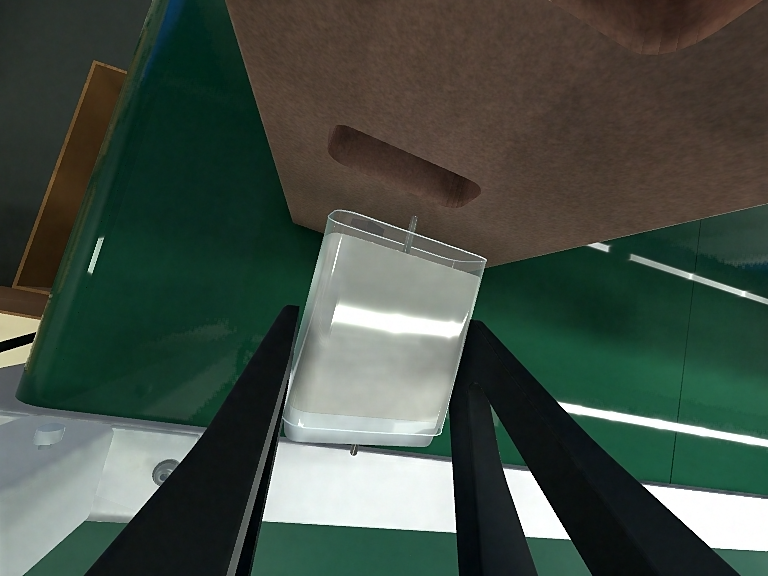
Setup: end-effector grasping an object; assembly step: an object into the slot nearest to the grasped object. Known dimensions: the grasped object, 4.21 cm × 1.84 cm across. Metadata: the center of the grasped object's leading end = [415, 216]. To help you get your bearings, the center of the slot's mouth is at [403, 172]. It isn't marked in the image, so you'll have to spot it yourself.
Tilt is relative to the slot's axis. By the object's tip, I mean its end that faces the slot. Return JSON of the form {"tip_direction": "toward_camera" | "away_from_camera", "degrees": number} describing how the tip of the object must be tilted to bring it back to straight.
{"tip_direction": "away_from_camera", "degrees": 7}
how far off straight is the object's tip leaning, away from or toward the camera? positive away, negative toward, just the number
-7°
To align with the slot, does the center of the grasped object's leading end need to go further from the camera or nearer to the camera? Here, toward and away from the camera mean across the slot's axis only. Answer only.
further
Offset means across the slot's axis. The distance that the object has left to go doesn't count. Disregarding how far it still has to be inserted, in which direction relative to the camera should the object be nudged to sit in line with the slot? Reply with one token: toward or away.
away
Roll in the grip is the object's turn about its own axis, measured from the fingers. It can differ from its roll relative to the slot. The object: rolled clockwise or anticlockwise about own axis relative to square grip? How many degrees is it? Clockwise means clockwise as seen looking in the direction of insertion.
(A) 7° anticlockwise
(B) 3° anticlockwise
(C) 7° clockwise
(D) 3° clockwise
C
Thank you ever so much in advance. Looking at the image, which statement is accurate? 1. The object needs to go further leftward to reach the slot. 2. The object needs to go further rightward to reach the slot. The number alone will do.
1
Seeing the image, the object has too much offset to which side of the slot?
The right
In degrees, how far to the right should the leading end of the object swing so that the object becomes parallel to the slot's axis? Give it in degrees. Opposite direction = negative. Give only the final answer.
2
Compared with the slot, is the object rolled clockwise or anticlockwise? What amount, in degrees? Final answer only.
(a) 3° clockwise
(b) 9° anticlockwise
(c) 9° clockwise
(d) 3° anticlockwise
c
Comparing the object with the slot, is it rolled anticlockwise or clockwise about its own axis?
clockwise
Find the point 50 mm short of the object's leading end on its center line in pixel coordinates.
[366, 402]
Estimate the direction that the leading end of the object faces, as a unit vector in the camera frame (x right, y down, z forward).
[0.25, -0.97, 0.00]
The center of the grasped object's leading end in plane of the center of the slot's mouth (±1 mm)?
no
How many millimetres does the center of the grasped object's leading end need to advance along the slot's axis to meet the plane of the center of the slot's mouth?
12.3 mm
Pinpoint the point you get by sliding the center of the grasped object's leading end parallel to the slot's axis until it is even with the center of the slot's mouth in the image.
[428, 173]
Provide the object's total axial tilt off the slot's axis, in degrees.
8°
